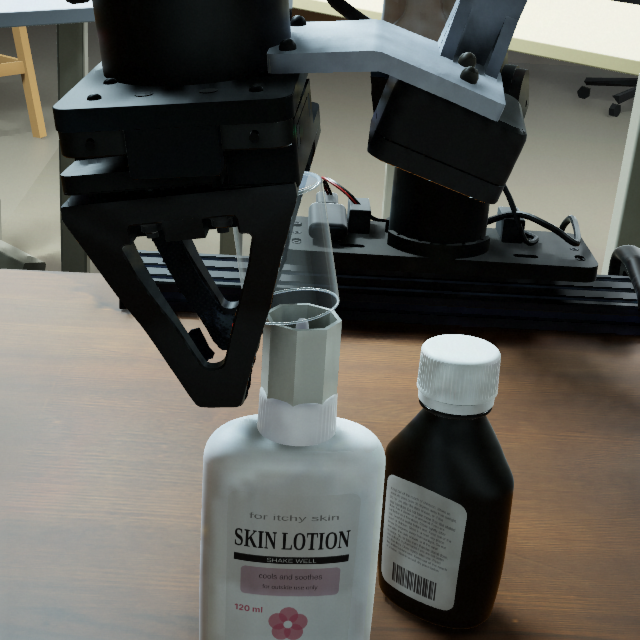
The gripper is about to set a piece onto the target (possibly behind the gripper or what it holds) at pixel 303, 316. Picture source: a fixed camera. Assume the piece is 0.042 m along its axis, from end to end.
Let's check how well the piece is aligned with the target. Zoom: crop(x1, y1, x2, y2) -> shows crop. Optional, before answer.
crop(210, 190, 370, 350)
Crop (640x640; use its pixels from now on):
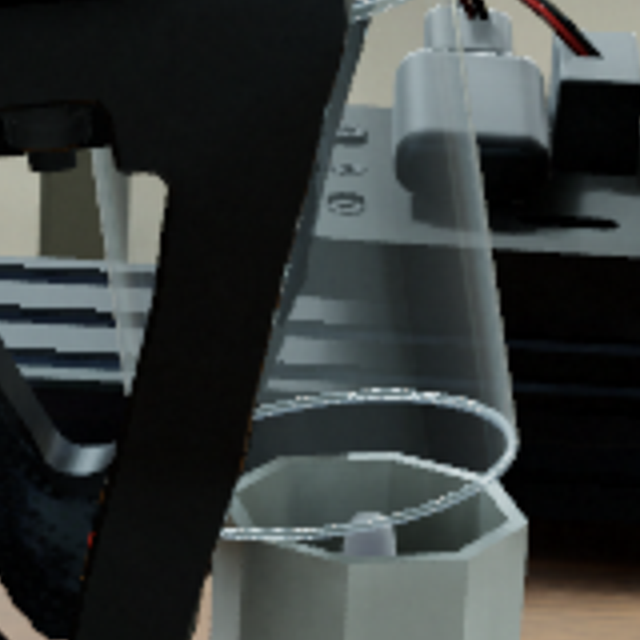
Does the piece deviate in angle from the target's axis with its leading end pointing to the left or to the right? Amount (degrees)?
right, 10 degrees
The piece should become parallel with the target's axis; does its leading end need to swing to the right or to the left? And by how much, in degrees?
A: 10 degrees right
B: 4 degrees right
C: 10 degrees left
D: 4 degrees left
C
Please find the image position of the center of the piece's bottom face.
[329, 466]
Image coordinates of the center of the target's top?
[372, 506]
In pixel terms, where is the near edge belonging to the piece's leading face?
[324, 538]
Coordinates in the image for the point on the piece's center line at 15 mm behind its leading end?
[304, 294]
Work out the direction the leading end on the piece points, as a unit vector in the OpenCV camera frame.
[0.12, 0.92, 0.37]
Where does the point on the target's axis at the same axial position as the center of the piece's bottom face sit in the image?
[374, 467]
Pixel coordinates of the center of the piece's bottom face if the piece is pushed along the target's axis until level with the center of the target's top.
[327, 506]
